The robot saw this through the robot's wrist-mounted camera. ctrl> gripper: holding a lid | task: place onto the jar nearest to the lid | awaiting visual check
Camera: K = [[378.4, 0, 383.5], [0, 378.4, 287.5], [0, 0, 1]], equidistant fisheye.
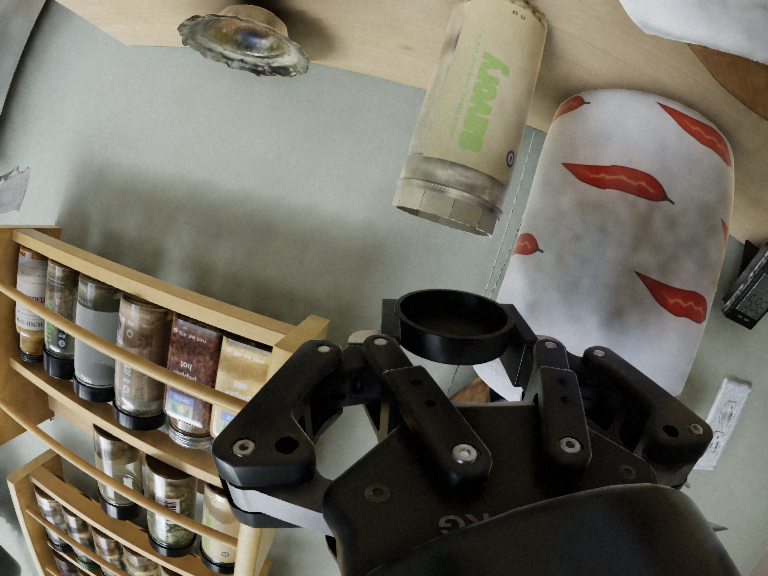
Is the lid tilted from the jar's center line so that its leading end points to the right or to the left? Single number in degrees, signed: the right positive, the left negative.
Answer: -10.5

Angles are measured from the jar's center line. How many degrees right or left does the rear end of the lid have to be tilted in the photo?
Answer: 10.5° left.

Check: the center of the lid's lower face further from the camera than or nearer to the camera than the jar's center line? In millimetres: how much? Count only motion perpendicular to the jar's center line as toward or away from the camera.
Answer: Unclear from this view: probably between 15.0 mm nearer and 3.0 mm further. A closer look or another angle would help.

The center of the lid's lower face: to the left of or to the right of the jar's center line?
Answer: right

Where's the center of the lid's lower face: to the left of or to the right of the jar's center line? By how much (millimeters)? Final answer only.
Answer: right, 15.8 mm

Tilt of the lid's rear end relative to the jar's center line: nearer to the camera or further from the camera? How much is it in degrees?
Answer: further, 15.2°

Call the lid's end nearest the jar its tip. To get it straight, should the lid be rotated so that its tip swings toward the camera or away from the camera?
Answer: Away from the camera
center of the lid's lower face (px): (454, 310)
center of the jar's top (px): (442, 221)
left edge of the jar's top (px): (392, 206)
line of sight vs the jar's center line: 85.4°
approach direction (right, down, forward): [0.29, -0.95, -0.13]
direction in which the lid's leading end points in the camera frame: [0.06, -0.93, -0.35]
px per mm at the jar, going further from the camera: 0.2
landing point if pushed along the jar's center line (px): (479, 232)
